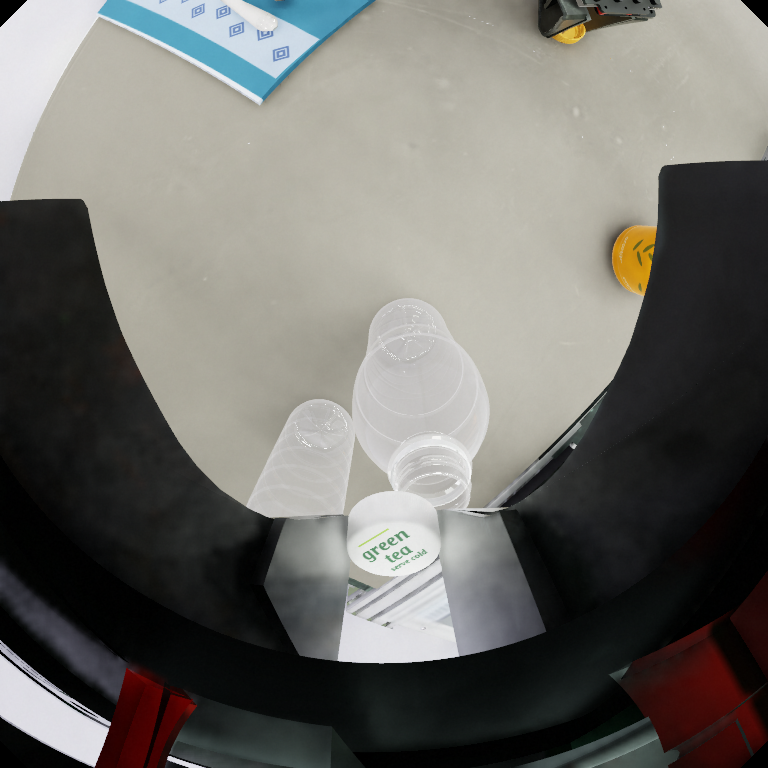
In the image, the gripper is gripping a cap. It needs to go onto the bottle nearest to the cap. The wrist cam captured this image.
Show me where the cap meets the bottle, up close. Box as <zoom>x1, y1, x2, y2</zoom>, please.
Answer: <zoom>260, 370, 540, 650</zoom>
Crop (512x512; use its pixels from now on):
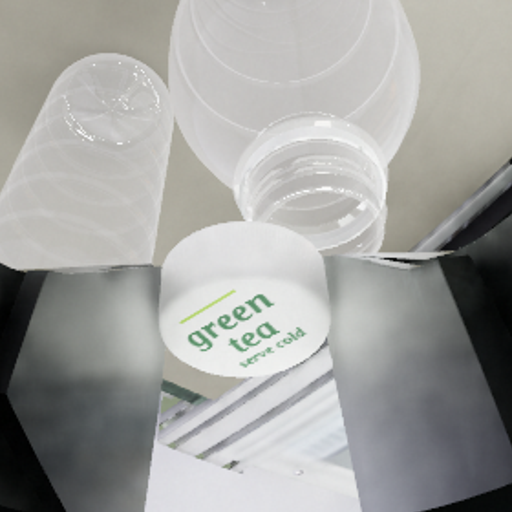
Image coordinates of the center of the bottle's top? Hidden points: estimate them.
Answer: [319, 238]
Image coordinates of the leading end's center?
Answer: [243, 280]
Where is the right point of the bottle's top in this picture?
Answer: [385, 231]
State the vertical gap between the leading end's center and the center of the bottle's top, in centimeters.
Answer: 0.51 cm
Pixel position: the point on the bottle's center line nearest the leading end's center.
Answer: [322, 257]
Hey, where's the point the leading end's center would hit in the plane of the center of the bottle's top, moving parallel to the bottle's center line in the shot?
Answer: [243, 261]
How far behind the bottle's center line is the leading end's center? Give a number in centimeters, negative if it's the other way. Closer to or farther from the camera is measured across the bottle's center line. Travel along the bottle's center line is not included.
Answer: 0.45
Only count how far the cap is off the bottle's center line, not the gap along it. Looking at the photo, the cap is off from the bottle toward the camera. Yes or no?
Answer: No
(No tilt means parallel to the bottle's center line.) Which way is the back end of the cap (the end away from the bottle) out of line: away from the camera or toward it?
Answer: Away from the camera
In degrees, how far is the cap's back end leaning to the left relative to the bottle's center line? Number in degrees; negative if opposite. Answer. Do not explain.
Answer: -1
